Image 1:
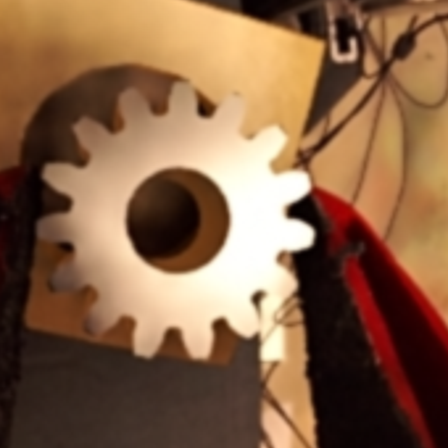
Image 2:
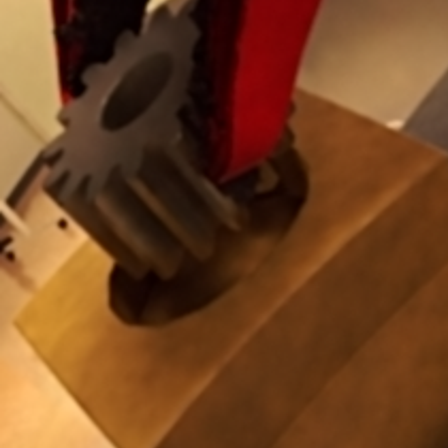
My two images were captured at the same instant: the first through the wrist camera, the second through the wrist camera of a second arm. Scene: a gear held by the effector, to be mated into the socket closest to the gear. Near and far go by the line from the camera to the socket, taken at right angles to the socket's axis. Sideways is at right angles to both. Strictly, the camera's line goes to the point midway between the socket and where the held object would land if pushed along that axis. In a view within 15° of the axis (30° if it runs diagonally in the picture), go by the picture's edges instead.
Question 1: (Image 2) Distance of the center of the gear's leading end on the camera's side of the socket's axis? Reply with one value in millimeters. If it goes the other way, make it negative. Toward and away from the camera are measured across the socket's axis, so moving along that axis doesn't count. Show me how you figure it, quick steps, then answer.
Leading end at [200, 175], socket at [204, 227]
Gap along the axis ≈ 5.4 mm
Pushed straight in, it lands at [210, 197]
Its miss has a component of 21.3 px away from the camera
Scale that way ≈ 2.59 px/mm
Offset = 21.3 / 2.59 = 8.2 mm
=> -8.2
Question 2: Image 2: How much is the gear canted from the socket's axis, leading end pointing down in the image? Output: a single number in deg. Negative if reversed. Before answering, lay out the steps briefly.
Leading end at [200, 175]
10 mm back along its center line: [175, 143]
If it were straight, that would be at [181, 133]
The difference has a component of 10.0 px down in the image
At about 5.79 px/mm, that's 10.0 / 5.79 = 1.7 mm
Its tail end leans asin(1.7 / 10) = 10° that way, so its leading end points up in the image
=> -10
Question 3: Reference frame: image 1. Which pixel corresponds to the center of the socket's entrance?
[128, 177]
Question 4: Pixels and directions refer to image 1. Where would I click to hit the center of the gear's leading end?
[160, 219]
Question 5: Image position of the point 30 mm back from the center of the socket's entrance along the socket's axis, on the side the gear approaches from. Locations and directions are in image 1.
[151, 213]
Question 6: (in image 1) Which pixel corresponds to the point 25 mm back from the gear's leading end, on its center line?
[178, 220]
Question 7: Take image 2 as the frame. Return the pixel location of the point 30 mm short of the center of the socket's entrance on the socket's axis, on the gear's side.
[142, 95]
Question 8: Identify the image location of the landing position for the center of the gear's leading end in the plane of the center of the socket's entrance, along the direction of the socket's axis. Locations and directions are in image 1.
[155, 212]
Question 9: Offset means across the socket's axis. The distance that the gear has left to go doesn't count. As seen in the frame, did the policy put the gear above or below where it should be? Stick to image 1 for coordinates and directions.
Below
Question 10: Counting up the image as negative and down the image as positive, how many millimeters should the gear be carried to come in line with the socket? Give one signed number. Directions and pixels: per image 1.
-7.0 mm
